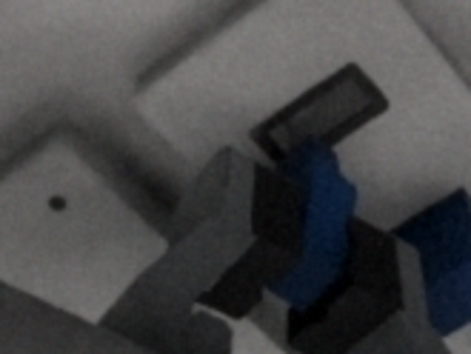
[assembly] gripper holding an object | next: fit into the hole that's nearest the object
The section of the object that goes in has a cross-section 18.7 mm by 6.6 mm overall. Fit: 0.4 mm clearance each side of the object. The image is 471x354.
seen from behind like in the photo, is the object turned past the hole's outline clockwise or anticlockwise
anticlockwise
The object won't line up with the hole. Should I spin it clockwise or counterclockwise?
Spin it 10° clockwise.
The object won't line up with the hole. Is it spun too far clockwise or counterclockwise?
It's spun 10° too far counterclockwise.
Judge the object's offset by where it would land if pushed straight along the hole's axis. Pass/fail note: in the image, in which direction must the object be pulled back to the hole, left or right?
Right
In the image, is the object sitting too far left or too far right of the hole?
Left
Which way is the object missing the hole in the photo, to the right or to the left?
It's missing it to the left.
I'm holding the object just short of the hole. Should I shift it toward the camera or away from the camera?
I should shift it toward the camera.
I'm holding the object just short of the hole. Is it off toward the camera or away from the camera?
It's off away from the camera.
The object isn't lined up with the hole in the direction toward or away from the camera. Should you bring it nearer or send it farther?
Nearer
